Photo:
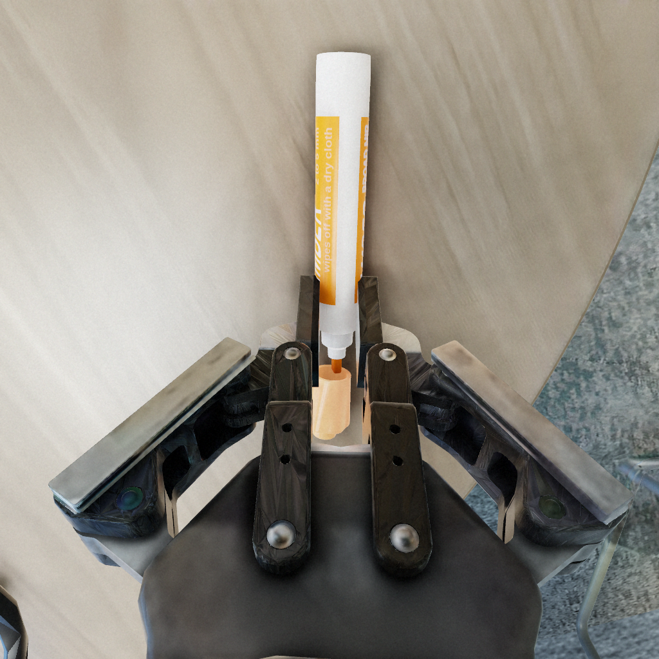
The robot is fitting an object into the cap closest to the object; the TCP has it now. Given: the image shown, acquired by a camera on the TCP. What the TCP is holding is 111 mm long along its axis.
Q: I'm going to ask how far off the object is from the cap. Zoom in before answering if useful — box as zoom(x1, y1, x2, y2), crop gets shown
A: zoom(280, 280, 390, 390)
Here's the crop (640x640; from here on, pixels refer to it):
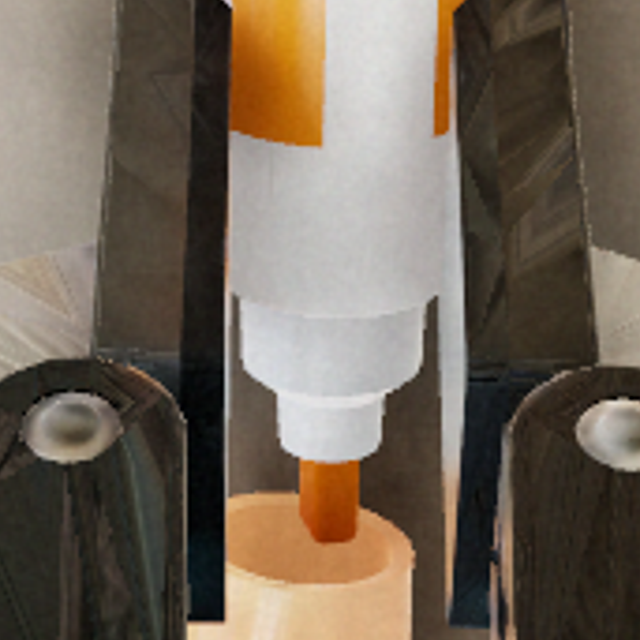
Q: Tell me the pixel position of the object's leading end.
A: (327, 531)
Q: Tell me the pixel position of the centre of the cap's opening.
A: (300, 539)
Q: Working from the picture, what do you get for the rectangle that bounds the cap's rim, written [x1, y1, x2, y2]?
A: [208, 499, 392, 581]
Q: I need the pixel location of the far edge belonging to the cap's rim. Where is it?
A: (305, 501)
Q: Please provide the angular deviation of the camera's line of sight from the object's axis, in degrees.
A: 62
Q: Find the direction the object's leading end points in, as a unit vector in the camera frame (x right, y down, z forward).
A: [-0.01, 0.92, 0.39]
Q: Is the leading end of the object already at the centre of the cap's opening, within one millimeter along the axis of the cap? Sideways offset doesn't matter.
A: yes
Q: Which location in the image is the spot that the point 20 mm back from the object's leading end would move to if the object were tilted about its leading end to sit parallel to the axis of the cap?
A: (361, 260)
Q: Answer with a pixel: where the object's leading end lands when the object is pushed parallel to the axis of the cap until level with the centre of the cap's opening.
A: (326, 539)
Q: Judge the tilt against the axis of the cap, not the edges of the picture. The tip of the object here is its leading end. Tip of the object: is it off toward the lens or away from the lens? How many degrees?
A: Away from the lens, 3°
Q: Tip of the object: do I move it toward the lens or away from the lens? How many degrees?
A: Toward the lens, 3°
